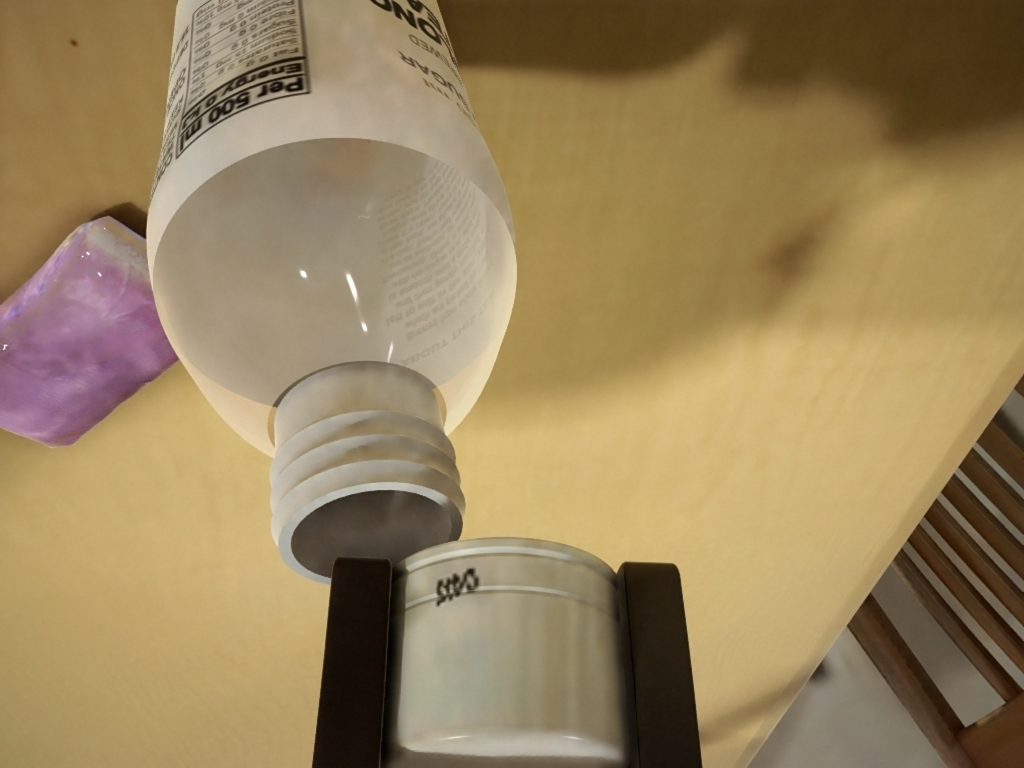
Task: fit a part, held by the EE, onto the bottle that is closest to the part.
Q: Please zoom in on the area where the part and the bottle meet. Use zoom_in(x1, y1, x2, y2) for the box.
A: zoom_in(150, 188, 730, 768)
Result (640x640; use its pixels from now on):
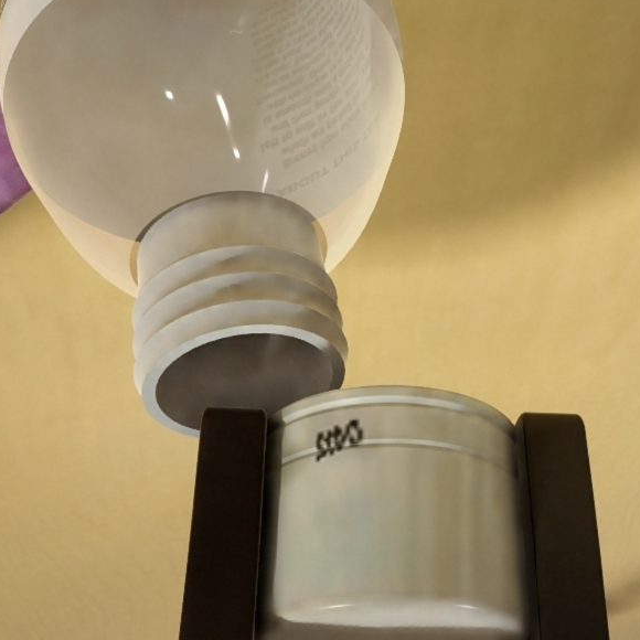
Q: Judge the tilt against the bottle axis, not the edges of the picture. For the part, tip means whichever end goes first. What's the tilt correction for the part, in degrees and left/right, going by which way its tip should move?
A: 11° left
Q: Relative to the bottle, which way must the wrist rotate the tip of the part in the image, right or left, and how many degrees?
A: Left, 11 degrees
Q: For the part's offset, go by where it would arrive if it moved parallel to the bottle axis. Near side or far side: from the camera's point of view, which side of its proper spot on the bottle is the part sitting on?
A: Far side
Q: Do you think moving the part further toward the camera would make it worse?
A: No
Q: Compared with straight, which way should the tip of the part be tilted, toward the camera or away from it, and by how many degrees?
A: Away from the camera, 5°
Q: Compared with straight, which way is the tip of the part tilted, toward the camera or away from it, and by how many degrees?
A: Toward the camera, 5°
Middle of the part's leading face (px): [387, 443]
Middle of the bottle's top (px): [245, 386]
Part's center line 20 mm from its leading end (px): [388, 613]
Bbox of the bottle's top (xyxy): [140, 324, 346, 439]
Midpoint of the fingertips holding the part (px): [387, 437]
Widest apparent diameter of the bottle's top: 207 px
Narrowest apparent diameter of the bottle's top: 113 px
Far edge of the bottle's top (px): [259, 436]
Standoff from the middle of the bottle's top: 9.0 mm
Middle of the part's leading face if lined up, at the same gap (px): [253, 450]
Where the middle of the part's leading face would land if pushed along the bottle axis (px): [374, 382]
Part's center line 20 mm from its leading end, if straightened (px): [424, 604]
